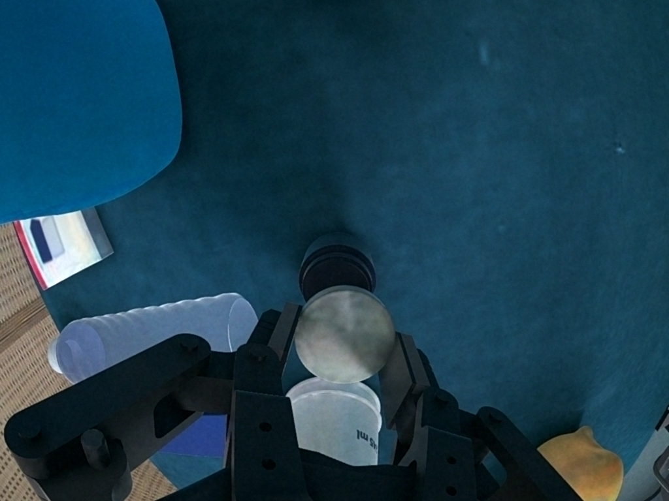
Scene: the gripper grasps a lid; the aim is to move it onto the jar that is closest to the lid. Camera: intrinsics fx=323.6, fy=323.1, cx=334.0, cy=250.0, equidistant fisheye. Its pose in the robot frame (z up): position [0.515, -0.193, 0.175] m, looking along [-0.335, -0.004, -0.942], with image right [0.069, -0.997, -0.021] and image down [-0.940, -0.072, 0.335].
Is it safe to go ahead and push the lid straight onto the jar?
Not yet. Tilt the lid's rear end 2° to the left and 15° away from the viewer, pivoting on its leading end. Shift the lid 3.3 mm to the left and 5.7 mm toward the viewer. Then guide it straight on.
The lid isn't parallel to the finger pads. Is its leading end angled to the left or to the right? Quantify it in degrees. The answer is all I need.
0°
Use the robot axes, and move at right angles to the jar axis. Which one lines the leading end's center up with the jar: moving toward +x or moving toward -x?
+x
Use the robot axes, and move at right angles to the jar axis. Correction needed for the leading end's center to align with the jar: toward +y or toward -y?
+y
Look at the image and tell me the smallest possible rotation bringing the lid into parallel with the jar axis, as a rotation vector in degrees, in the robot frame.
[-1, -15, 0]
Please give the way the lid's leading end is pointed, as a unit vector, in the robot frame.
[-0.25, 0.02, -0.97]
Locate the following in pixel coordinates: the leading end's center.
(344, 331)
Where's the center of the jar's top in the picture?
(337, 291)
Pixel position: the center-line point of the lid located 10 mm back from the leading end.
(345, 339)
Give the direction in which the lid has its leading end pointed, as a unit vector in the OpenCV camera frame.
[-0.02, -0.09, 1.00]
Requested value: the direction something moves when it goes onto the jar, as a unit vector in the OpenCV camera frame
[0.02, -0.33, 0.94]
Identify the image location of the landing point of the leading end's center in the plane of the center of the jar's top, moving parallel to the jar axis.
(343, 301)
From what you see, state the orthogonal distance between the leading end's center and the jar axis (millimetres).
6.6
